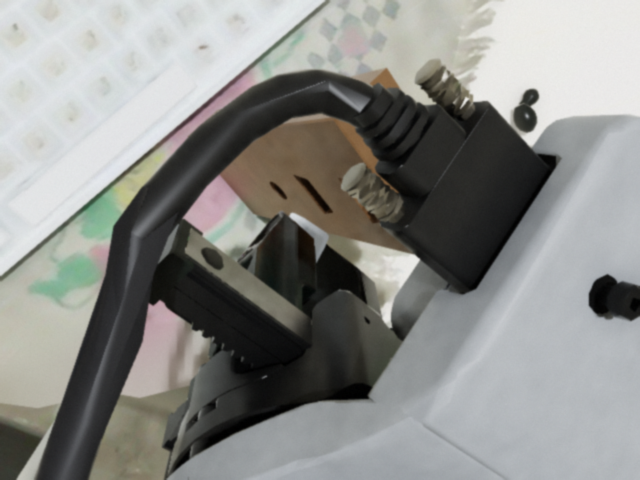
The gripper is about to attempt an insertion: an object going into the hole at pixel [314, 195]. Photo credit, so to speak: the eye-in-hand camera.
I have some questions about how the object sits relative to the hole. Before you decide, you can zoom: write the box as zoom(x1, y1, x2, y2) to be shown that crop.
zoom(250, 120, 410, 280)
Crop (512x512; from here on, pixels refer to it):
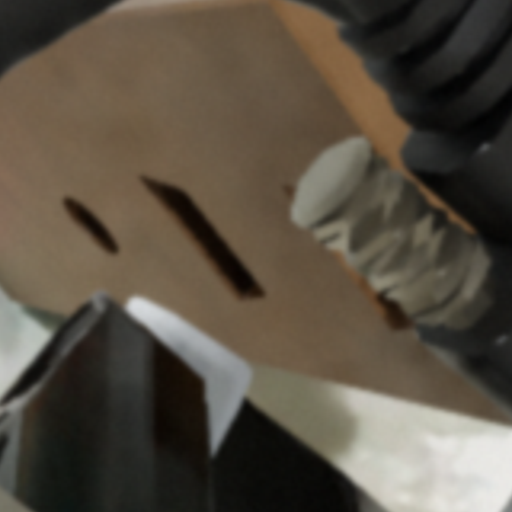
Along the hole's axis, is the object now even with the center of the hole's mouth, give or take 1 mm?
no
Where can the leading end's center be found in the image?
(203, 329)
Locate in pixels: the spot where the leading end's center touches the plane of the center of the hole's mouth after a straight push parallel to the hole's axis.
(272, 260)
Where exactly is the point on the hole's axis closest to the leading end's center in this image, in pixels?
(140, 306)
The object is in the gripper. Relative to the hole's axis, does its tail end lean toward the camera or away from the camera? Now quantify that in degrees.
toward, 3 degrees
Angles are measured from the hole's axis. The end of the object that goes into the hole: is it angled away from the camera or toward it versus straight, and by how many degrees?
Away from the camera, 3°
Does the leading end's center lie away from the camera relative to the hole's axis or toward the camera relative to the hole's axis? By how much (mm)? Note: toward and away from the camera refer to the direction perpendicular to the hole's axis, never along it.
toward, 13 mm
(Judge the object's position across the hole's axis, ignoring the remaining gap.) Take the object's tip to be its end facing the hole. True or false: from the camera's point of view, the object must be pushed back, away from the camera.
True
